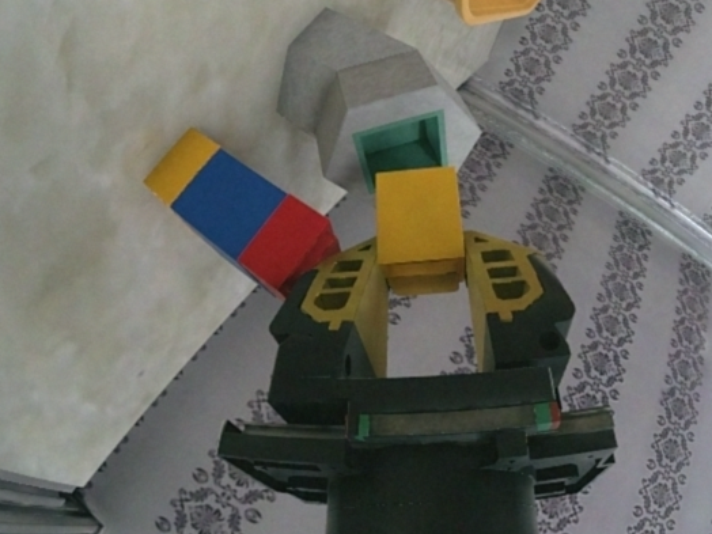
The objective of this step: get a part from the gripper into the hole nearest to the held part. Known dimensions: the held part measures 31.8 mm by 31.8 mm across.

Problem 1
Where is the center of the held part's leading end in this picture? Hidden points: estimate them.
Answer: (418, 188)
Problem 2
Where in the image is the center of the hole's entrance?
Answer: (404, 154)
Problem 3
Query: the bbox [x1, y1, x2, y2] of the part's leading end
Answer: [375, 165, 456, 208]
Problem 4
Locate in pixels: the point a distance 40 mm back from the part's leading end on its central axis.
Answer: (424, 278)
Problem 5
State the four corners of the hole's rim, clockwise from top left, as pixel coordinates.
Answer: (359, 137), (437, 115), (442, 169), (374, 189)
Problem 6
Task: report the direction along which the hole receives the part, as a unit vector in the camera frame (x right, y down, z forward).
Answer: [-0.29, -0.77, 0.57]
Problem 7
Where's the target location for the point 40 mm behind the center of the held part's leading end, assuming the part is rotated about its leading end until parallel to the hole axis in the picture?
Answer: (448, 265)
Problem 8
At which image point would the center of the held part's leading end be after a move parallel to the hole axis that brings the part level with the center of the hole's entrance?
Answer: (404, 151)
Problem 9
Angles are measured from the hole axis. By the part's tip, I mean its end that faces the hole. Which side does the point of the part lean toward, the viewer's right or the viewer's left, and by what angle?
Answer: The viewer's right, 15°
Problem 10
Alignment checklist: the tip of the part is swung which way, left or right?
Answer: right
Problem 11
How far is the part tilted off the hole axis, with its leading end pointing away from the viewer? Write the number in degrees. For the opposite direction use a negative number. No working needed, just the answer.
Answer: -9
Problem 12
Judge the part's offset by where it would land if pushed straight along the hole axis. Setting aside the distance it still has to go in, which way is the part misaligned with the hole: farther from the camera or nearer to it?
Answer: Nearer
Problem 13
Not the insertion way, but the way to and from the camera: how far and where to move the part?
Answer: 1.8 mm farther from the camera
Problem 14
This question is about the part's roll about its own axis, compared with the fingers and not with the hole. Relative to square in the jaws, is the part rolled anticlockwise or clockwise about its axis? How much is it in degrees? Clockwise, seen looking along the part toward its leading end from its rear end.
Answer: 0°
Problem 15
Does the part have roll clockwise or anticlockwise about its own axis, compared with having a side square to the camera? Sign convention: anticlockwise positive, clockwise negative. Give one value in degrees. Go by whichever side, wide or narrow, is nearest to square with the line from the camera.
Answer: 3
